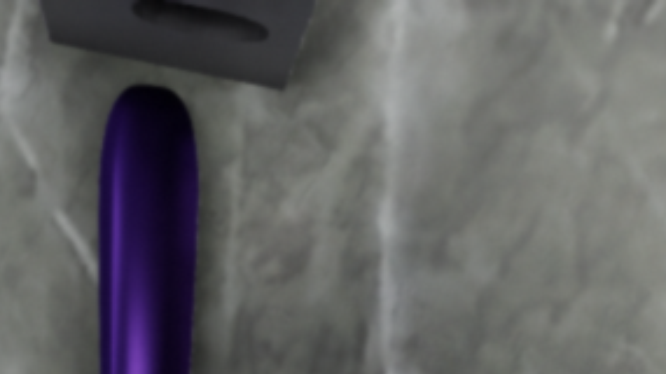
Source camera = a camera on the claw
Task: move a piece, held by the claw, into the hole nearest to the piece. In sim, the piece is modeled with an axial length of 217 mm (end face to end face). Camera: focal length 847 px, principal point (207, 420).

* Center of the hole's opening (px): (200, 21)
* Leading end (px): (149, 86)
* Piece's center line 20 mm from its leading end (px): (146, 201)
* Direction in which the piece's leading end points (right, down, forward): [0.03, -1.00, 0.01]
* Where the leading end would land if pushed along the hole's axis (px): (157, 46)

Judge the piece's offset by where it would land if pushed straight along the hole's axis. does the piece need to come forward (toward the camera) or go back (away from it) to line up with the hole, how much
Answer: forward, 12.2 mm

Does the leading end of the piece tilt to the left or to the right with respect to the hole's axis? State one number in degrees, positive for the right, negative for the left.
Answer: -9

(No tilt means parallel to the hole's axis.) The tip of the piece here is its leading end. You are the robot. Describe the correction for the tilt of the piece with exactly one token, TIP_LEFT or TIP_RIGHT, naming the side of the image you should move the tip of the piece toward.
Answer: TIP_RIGHT

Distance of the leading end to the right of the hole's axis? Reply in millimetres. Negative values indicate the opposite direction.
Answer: -6.3

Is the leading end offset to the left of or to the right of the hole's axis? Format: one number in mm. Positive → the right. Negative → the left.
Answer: -6.3
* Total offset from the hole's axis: 13.7 mm
